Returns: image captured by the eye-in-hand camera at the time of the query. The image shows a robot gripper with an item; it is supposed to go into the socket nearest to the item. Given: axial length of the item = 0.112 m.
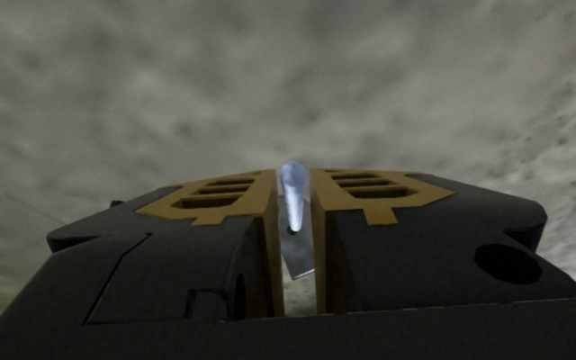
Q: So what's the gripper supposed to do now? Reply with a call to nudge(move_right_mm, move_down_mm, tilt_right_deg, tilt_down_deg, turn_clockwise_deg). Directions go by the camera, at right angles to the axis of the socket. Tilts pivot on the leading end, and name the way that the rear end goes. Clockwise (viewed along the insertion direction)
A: nudge(-2.9, -2.6, -1, -3, 0)
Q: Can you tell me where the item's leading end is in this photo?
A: (295, 225)
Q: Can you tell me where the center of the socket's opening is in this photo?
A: (292, 229)
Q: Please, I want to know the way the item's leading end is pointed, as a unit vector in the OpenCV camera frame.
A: [0.03, 0.24, 0.97]
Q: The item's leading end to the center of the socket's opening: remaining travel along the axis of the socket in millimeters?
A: Hard to tell from nearly end-on: roughly 15 to 39 mm. A look from the side would settle it.
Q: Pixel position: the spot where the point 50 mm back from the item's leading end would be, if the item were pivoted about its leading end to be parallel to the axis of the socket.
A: (293, 205)
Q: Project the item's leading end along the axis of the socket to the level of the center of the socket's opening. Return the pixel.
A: (296, 233)
